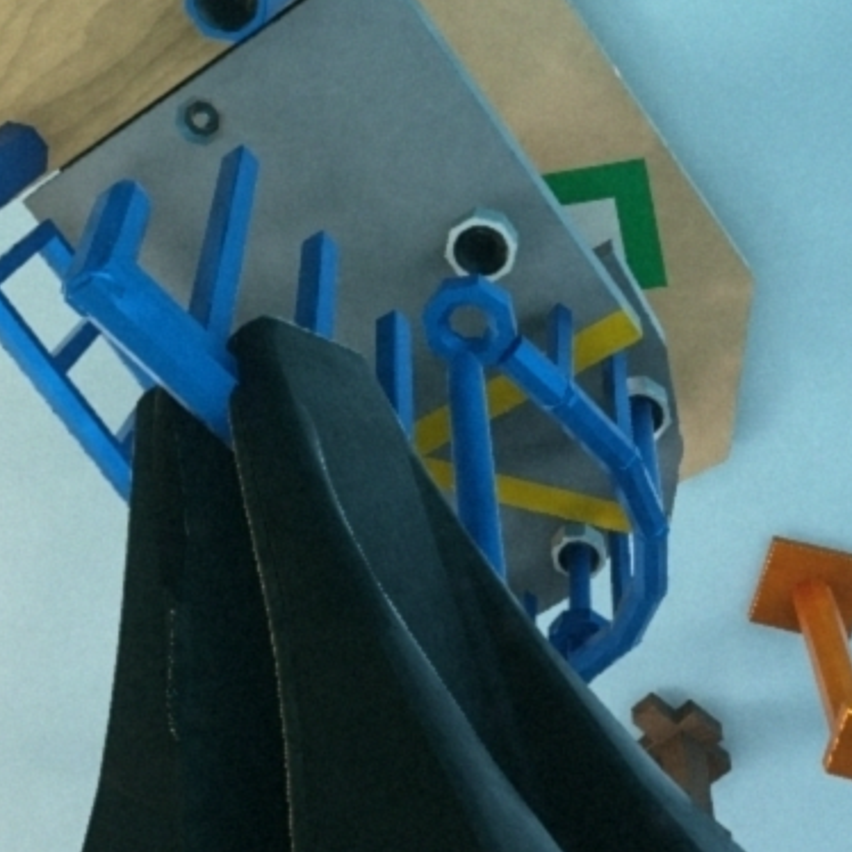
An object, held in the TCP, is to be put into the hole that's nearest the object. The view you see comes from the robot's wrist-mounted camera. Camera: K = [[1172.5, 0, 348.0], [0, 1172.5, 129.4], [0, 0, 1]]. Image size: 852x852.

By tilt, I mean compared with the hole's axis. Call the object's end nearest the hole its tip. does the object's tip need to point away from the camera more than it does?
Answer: yes

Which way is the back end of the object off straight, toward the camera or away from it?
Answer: Away from the camera, by 12°.

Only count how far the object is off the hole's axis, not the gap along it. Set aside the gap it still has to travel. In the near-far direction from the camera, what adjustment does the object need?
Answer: Move it farther from the camera.

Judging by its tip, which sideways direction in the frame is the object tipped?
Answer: Left

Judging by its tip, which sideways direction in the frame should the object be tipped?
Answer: Right
